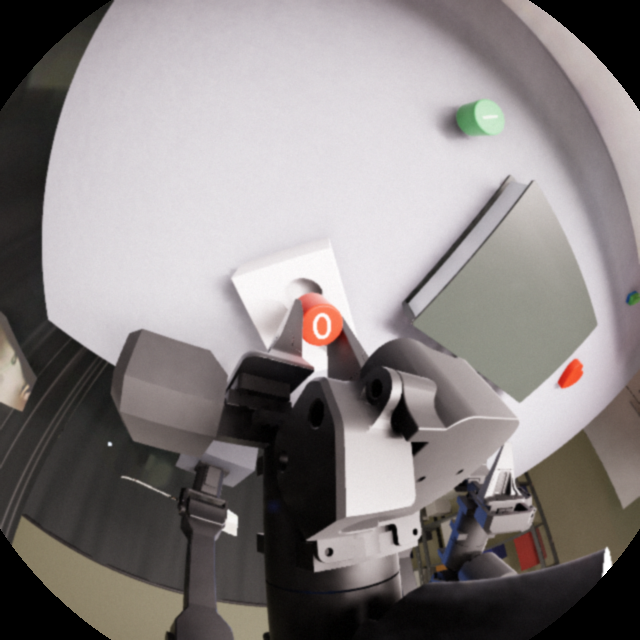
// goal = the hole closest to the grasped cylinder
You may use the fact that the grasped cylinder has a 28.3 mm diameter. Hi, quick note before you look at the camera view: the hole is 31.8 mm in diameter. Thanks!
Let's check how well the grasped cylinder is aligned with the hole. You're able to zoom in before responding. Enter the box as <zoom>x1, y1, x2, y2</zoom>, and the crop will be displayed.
<zoom>260, 270, 360, 370</zoom>
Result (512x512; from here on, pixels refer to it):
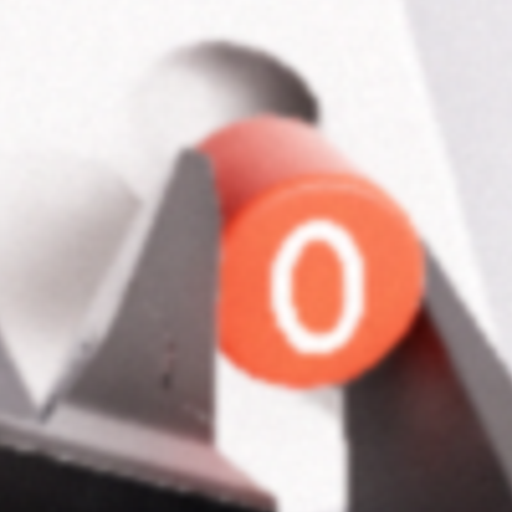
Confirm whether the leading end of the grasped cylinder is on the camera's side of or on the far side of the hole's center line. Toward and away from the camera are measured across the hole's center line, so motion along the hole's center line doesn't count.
Far side
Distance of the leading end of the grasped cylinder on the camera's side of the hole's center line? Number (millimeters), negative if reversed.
-3.5
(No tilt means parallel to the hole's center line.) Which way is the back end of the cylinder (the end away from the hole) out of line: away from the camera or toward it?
Toward it
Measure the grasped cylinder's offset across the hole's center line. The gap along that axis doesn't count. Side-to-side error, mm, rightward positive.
6.5 mm
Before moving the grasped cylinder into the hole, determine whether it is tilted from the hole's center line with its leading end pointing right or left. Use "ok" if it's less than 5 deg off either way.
Left
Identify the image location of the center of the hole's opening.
[218, 139]
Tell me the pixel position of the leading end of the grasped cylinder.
[257, 212]
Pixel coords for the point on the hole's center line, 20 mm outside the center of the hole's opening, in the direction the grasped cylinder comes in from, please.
[210, 209]
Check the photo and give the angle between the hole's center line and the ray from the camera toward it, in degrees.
29 deg
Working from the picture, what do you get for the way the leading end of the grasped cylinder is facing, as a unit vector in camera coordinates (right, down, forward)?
[-0.29, -0.36, 0.89]
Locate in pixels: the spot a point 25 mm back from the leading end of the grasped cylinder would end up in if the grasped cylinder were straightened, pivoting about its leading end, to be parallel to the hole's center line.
[251, 316]
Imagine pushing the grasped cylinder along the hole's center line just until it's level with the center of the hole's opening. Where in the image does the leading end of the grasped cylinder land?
[260, 163]
